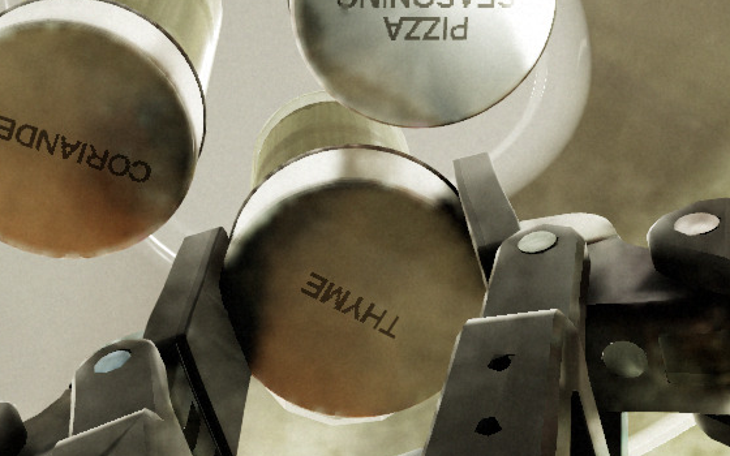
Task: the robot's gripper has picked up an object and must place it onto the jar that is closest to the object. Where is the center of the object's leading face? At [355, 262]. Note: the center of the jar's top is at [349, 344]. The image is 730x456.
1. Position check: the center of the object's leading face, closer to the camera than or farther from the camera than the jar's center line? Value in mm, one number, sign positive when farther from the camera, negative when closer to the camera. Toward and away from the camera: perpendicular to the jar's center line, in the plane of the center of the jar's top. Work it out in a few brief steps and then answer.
Leading end at [355, 262], jar at [349, 344]
Gap along the axis ≈ 5.3 mm
Pushed straight on, it lands at [353, 247]
Its miss has a component of 95.9 px closer to the camera
Scale that way ≈ 4.66 px/mm
Offset = 95.9 / 4.66 = 20.6 mm
So: -20.6
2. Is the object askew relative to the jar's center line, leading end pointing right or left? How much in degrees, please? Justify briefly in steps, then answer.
Leading end at [355, 262]
10 mm back along its center line: [354, 291]
If it were straight, that would be at [359, 294]
The difference has a component of 5.3 px left
At about 6.09 px/mm, that's 5.3 / 6.09 = 0.9 mm
Its tail end leans asin(0.9 / 10) = 5° that way, so its leading end points right
So: 5° right
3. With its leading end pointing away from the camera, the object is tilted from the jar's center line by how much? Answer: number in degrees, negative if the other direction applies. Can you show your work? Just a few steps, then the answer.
If it were straight, the object would be seen about 31° from end-on
It's seen about 28° from end-on
Its tail end leans 31 - 28 = 3° closer to the camera, so its leading end points farther from the camera
So: 3
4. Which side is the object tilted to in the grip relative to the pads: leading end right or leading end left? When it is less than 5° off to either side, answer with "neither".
neither
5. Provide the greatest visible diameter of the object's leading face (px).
256
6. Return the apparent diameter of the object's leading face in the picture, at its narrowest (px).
230
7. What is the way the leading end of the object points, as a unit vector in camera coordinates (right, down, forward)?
[0.02, -0.29, 0.96]
